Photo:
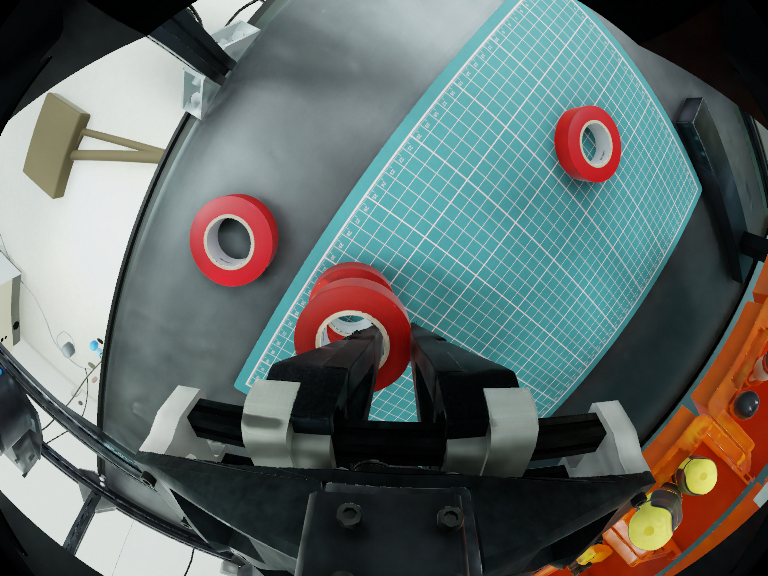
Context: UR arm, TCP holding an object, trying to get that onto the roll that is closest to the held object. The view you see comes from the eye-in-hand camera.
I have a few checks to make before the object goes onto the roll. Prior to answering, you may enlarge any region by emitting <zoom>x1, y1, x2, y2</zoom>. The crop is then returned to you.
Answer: <zoom>240, 200, 470, 430</zoom>
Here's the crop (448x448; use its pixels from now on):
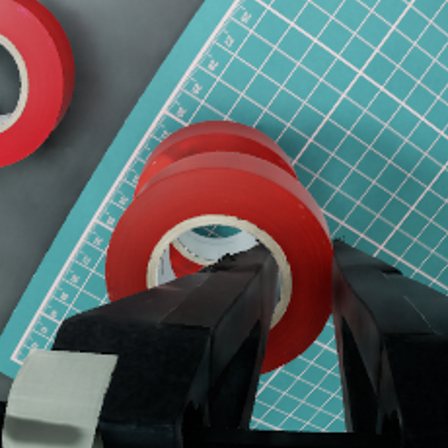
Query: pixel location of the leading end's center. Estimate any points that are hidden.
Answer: (225, 255)
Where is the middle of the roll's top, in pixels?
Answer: (218, 220)
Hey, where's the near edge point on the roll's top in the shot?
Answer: (214, 133)
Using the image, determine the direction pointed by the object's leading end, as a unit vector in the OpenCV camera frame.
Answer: [0.00, -0.26, 0.97]
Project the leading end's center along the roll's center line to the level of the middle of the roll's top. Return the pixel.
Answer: (222, 202)
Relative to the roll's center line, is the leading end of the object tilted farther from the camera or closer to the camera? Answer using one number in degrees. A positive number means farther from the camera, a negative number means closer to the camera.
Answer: 6
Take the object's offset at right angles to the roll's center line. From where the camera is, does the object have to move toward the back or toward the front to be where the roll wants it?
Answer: back
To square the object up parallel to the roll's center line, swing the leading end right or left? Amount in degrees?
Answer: left, 6°
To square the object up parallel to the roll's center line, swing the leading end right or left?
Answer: left
